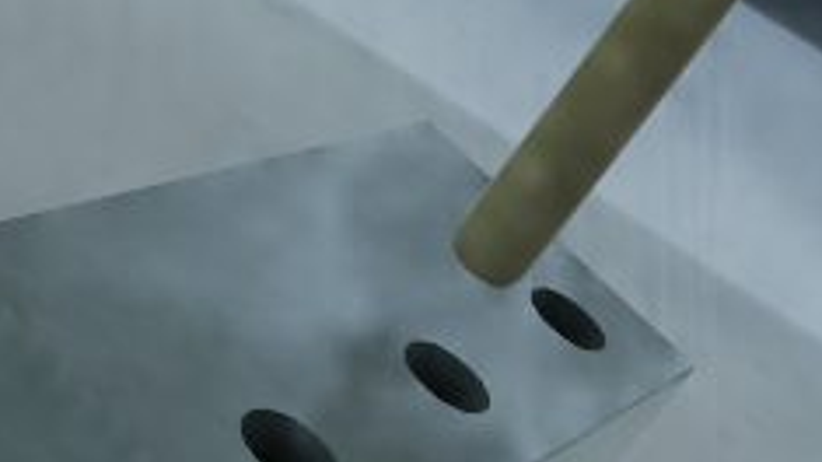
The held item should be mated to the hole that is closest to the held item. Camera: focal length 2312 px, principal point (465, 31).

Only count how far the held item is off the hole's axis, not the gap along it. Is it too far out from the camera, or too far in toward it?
Too far out from the camera, 4 mm.

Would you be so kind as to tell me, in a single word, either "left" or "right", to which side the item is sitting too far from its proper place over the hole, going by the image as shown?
left

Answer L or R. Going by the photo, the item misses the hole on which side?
L

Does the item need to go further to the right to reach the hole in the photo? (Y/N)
Y
